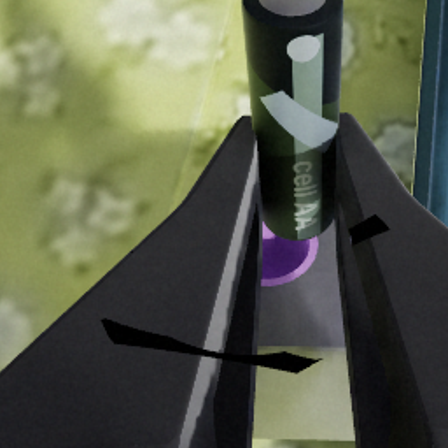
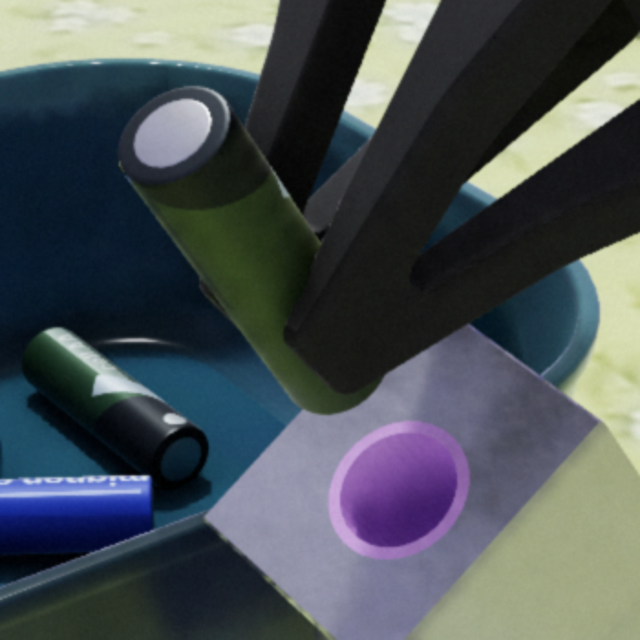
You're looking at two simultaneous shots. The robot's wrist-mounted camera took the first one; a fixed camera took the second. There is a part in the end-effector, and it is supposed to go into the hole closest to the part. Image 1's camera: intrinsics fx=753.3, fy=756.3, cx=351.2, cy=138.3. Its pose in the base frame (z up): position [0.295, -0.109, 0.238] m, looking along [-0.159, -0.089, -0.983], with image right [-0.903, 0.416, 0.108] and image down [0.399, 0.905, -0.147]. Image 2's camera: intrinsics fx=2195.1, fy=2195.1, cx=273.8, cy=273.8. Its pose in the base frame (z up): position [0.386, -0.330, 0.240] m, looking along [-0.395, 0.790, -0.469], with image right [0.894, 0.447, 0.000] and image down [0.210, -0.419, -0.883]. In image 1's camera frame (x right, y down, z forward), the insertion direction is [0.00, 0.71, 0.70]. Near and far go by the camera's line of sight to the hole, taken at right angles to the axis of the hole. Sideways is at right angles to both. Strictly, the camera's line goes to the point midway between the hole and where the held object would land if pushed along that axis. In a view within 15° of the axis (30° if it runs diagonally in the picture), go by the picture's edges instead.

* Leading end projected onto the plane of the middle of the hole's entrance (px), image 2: (390, 432)
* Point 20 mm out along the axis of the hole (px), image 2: (337, 420)
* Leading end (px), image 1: (298, 215)
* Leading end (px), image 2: (342, 375)
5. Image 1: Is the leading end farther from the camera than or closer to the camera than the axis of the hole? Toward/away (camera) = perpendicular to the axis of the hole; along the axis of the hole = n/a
Closer
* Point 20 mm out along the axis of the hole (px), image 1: (261, 179)
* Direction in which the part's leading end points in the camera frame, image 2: [0.39, 0.56, 0.73]
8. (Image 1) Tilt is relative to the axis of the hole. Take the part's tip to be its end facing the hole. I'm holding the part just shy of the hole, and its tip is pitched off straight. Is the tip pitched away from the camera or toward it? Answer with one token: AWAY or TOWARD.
AWAY
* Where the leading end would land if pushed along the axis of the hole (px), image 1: (302, 266)
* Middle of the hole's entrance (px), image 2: (398, 489)
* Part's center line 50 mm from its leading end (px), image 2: (173, 135)
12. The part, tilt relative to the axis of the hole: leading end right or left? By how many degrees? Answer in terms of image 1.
Left, 1.5 degrees
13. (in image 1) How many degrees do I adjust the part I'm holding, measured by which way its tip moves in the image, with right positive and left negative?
1.5°
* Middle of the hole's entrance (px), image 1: (269, 245)
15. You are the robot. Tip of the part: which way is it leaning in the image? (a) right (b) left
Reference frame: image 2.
b
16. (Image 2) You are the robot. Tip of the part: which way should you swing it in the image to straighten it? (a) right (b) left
a
